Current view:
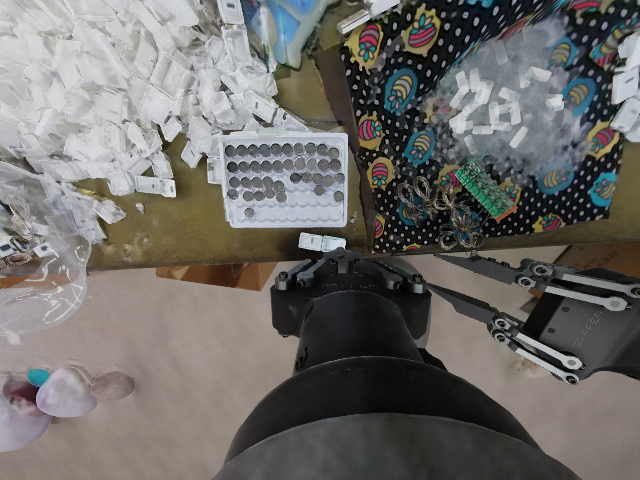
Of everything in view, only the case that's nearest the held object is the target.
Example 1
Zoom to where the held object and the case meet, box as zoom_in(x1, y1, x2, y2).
zoom_in(300, 190, 400, 290)
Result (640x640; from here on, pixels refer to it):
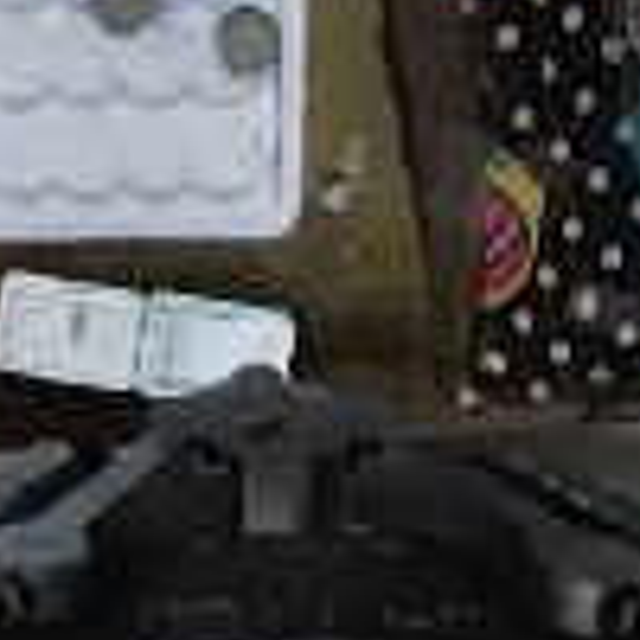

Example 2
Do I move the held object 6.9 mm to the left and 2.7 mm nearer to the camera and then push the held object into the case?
No. Swing the held object's rear end 7 deg nearer to the camera, pivoting on its leading end. Then make that move, and slide it straight in.
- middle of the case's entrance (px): [214, 359]
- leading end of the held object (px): [256, 388]
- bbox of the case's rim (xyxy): [142, 308, 287, 408]
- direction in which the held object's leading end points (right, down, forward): [0.05, -0.39, 0.92]
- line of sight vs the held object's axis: 26 deg

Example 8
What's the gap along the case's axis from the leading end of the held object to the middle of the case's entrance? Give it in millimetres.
Can't tell exactly from this far: roughly 8 to 33 mm. A closer look would settle it.
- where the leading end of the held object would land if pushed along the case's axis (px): [252, 368]
